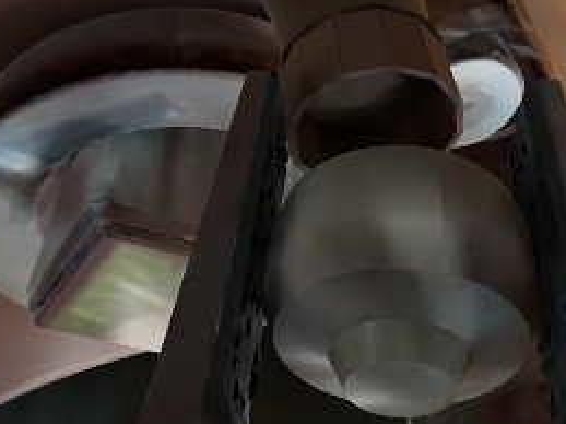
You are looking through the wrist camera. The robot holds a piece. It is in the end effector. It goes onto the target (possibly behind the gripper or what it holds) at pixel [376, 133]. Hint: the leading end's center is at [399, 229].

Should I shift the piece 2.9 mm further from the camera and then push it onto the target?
Not yet. Tilt the piece's tail end 10° to the right and 5° further from the camera, pivoting on its leading end. Then make that move, and push it straight on.
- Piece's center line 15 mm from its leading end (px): [400, 313]
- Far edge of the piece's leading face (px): [413, 298]
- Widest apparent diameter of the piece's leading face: 243 px
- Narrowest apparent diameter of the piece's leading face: 154 px
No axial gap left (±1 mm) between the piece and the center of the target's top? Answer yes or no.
No
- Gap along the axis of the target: 24.1 mm
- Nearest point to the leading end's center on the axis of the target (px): [400, 238]
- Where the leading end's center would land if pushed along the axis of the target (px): [375, 123]
